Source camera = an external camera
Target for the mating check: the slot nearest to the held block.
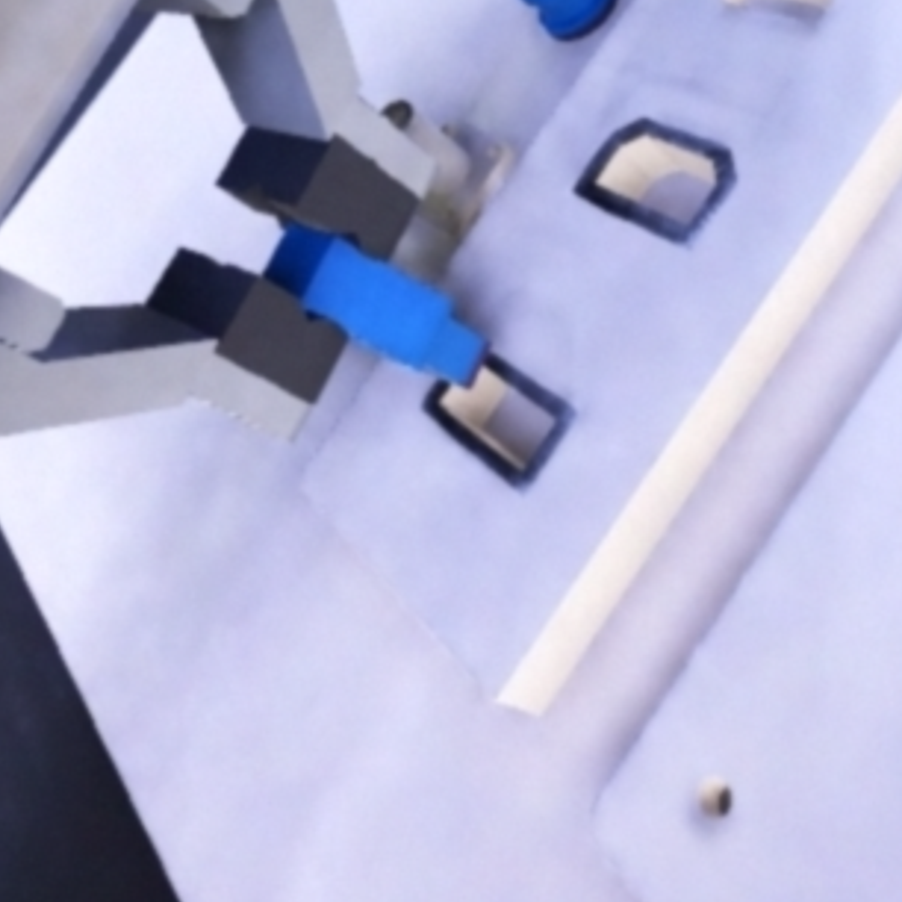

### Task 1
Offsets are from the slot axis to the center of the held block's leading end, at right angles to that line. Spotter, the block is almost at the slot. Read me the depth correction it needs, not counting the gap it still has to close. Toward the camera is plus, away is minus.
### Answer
+11.0 mm

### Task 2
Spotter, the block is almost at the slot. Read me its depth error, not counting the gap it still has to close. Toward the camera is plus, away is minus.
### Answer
-11.0 mm

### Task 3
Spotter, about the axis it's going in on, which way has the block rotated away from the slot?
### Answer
Counterclockwise

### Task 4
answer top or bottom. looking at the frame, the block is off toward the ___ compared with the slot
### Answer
top

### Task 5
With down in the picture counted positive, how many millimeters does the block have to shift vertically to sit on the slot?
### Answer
2.4 mm

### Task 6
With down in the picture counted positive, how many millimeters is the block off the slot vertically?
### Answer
-2.4 mm
